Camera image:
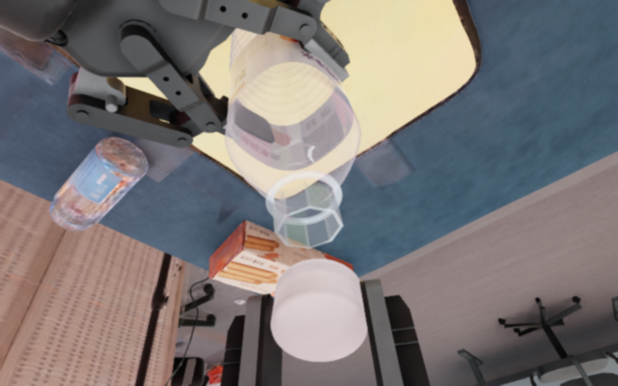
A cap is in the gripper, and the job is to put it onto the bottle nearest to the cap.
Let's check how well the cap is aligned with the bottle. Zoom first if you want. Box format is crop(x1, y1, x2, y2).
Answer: crop(190, 136, 440, 386)
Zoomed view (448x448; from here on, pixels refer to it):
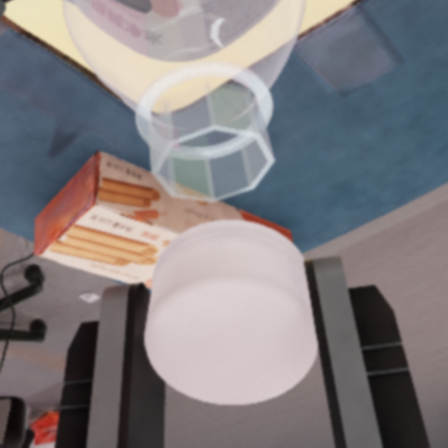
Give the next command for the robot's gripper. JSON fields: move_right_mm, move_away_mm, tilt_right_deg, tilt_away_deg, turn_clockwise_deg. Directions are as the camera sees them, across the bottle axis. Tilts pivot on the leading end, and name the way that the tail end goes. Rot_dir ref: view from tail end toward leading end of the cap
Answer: {"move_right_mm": 0.2, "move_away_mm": -12.1, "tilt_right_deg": 6, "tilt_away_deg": 20, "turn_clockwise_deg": 0}
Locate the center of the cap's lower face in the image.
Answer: [231, 282]
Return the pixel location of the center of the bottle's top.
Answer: [213, 166]
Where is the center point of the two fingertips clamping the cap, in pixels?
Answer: [230, 323]
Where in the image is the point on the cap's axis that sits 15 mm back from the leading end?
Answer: [230, 340]
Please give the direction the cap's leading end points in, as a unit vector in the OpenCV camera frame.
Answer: [0.03, -0.44, 0.90]
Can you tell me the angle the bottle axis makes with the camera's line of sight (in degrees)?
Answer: 52°
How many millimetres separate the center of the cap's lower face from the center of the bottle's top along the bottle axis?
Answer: 20.7 mm
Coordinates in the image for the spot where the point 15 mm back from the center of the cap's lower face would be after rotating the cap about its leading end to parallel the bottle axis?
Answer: [242, 355]
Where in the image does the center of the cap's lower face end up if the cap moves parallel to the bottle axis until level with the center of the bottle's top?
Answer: [218, 199]
